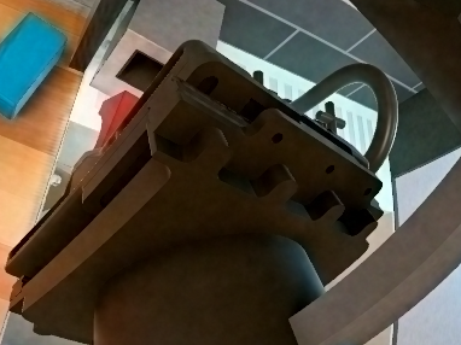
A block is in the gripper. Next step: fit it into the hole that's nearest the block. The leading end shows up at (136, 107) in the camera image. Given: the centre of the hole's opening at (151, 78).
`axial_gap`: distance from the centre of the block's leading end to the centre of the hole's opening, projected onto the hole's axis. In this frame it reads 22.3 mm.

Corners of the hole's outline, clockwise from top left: (137, 51), (187, 78), (162, 100), (118, 77)
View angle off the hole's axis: 54°
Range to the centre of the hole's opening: 21.9 cm
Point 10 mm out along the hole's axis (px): (146, 91)
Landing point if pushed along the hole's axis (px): (148, 77)
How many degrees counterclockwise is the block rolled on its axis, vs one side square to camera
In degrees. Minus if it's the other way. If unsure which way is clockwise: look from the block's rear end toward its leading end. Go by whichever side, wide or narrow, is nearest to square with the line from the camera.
-22
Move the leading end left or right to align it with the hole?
Right
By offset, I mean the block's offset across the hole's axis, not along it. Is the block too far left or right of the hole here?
left
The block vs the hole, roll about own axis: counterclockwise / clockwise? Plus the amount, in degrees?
9° clockwise
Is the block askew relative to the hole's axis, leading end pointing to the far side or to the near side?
Near side
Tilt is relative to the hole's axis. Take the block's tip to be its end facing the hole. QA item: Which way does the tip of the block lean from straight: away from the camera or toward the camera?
The tip leans 9° toward the camera.
